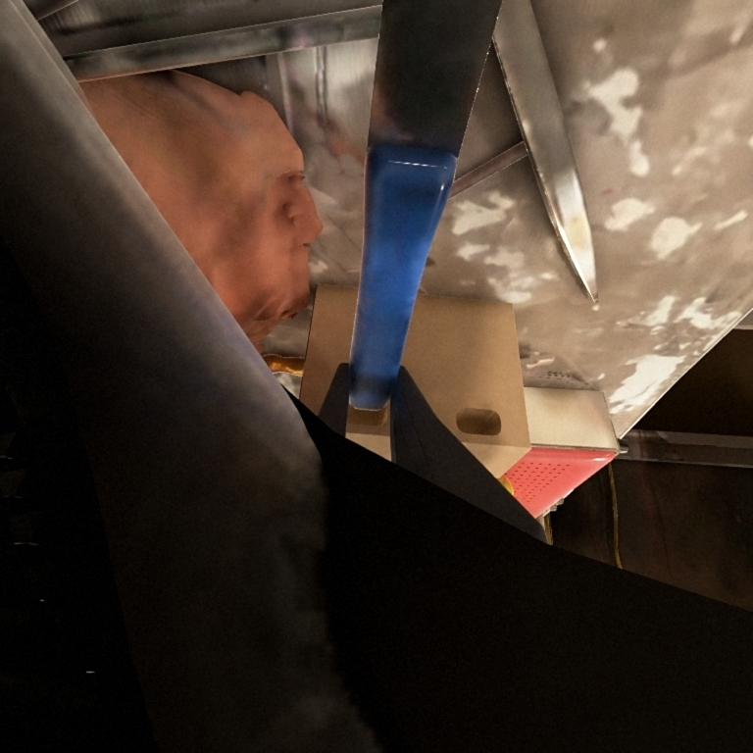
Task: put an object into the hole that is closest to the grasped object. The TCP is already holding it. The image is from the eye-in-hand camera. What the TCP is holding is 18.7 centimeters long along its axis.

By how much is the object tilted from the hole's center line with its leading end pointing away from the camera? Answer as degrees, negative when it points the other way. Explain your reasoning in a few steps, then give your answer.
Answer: If it were straight, the object would be seen about 26° from end-on
It's seen about 27° from end-on
Its tail end leans 27 - 26 = 1° farther from the camera, so its leading end points closer to the camera
So: -1

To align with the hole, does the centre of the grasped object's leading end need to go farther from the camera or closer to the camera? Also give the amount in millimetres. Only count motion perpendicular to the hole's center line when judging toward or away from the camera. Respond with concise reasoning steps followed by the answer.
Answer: Leading end at [366, 404], hole at [364, 411]
Gap along the axis ≈ 10.7 mm
Pushed straight in, it lands at [364, 416]
Its miss has a component of 4.3 px closer to the camera
Scale that way ≈ 2.31 px/mm
Offset = 4.3 / 2.31 = 1.9 mm
So: Farther, 1.9 mm

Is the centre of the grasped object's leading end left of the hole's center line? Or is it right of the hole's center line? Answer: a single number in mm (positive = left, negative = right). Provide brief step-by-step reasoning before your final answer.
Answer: Leading end at [366, 404], hole at [364, 411]
Gap along the axis ≈ 10.7 mm
Pushed straight in, it lands at [364, 416]
Its miss has a component of 1.2 px right
Scale that way ≈ 2.55 px/mm
Offset = 1.2 / 2.55 = 0.5 mm
So: -0.5

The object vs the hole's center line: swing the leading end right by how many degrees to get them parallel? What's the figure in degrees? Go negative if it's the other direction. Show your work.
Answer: Leading end at [366, 404]
50 mm back along its center line: [382, 323]
If it were straight, that would be at [380, 323]
The difference has a component of 2.0 px right
At about 3.64 px/mm, that's 2.0 / 3.64 = 0.5 mm
Its tail end leans asin(0.5 / 50) = 1° that way, so its leading end points left
So: 1

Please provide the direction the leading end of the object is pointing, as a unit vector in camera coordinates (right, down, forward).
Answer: [-0.10, 0.49, 0.86]

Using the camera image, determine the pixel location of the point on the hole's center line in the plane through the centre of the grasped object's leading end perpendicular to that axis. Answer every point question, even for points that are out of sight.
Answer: [366, 399]
